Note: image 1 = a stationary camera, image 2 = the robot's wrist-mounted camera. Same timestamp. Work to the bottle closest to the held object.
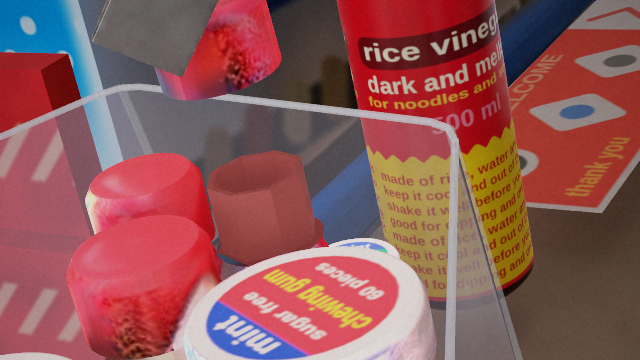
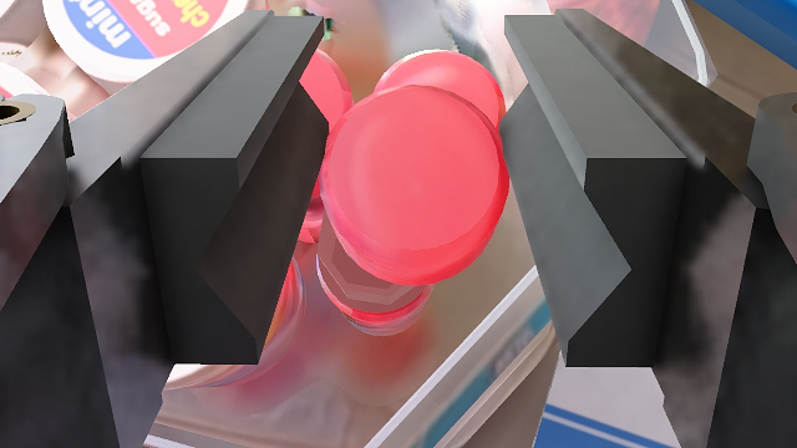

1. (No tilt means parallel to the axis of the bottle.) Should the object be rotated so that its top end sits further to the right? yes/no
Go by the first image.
yes

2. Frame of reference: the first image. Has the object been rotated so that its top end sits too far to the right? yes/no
no

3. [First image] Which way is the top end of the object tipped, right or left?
It's tipped left.

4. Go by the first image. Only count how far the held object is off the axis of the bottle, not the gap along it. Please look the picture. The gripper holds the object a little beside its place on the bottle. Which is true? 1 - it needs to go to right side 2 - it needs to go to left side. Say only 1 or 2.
1

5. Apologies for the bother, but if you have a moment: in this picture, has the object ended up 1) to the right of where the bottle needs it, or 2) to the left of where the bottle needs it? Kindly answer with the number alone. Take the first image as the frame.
2

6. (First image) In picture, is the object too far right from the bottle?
No

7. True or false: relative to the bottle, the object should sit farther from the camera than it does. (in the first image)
False

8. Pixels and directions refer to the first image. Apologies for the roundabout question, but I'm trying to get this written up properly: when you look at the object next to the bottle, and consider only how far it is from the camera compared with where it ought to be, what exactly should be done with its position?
Move it closer to the camera
